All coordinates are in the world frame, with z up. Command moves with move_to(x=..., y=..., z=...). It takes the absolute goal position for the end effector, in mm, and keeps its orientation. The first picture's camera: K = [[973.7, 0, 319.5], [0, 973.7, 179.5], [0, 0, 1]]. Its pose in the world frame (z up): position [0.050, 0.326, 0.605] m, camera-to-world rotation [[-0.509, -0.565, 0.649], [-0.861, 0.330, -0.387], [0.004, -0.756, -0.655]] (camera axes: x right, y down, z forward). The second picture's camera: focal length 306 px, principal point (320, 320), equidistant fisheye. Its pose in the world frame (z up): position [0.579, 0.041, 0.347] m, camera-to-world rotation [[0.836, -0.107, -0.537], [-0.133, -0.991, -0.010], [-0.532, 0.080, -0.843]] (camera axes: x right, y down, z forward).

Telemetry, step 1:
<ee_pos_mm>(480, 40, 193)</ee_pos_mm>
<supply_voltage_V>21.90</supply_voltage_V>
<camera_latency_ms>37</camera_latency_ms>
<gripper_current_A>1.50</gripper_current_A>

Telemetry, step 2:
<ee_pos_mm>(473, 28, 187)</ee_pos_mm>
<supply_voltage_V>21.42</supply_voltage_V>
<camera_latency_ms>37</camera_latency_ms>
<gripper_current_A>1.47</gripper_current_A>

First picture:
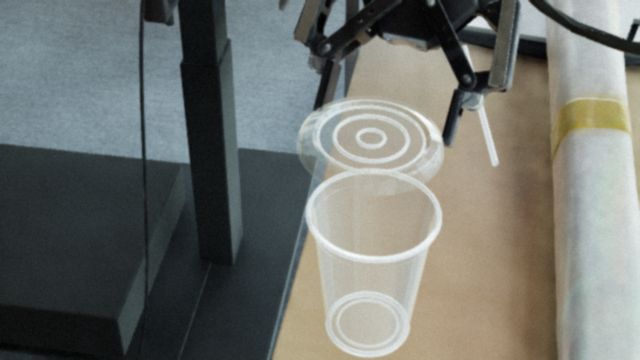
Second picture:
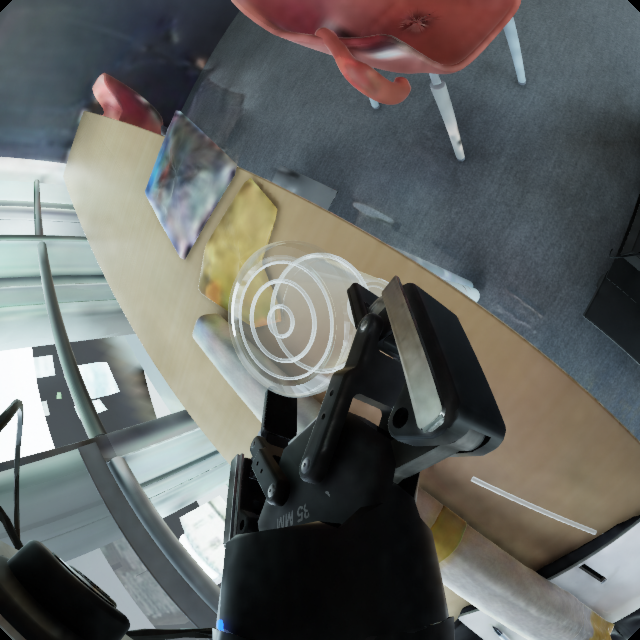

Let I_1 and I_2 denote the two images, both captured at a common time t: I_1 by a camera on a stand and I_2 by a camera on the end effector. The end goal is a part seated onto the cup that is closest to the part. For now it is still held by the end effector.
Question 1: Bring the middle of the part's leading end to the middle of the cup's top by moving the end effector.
move_to(x=462, y=30, z=140)

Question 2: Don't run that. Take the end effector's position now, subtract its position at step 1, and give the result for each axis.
(-7, -12, -6)

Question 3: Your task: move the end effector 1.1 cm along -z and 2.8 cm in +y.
move_to(x=473, y=56, z=176)

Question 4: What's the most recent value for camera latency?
37 ms
